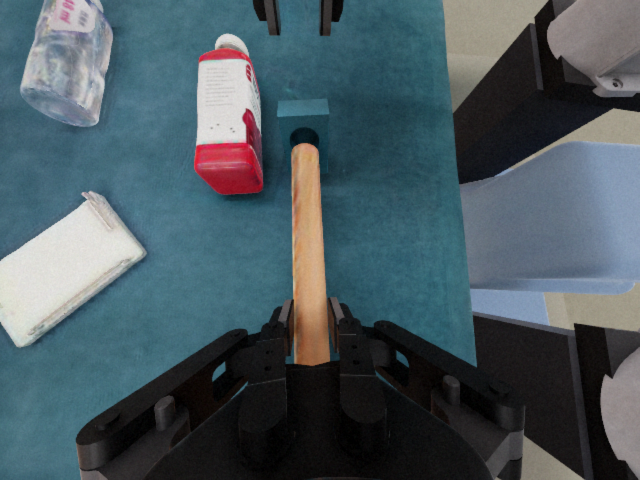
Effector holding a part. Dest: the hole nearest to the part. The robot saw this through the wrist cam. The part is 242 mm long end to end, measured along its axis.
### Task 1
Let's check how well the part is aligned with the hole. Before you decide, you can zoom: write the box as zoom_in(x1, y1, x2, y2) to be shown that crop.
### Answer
zoom_in(220, 100, 380, 260)
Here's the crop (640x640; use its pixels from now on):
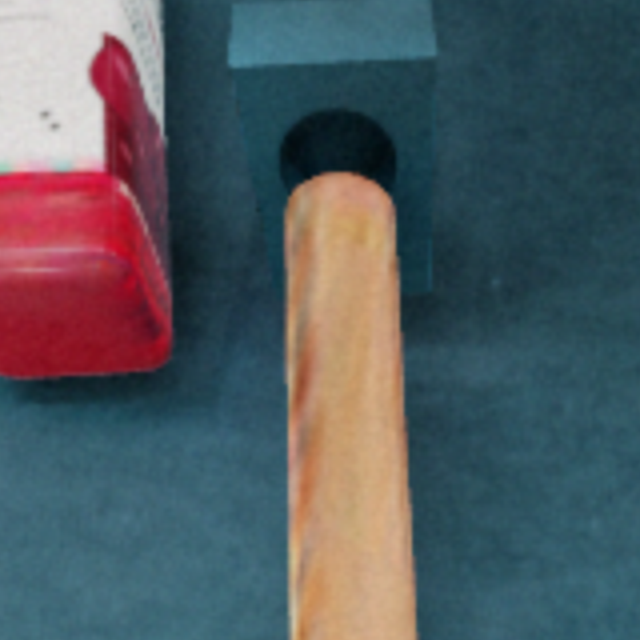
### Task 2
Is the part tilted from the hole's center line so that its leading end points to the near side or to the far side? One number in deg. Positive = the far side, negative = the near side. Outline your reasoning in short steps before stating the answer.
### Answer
If it were straight, the part would be seen about 39° from end-on
It's seen about 50° from end-on
Its back end leans 50 - 39 = 11° to the far side, so its leading end points to the near side
So: -11
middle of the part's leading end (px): x=339, y=209
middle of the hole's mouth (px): x=338, y=166
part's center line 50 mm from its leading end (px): x=346, y=395
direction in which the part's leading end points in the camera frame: [-0.05, -0.96, 0.27]
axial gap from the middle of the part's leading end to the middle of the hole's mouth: 13.4 mm
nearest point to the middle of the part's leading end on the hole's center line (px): x=339, y=203
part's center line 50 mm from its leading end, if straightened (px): x=345, y=369
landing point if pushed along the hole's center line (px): x=338, y=172
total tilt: 12°
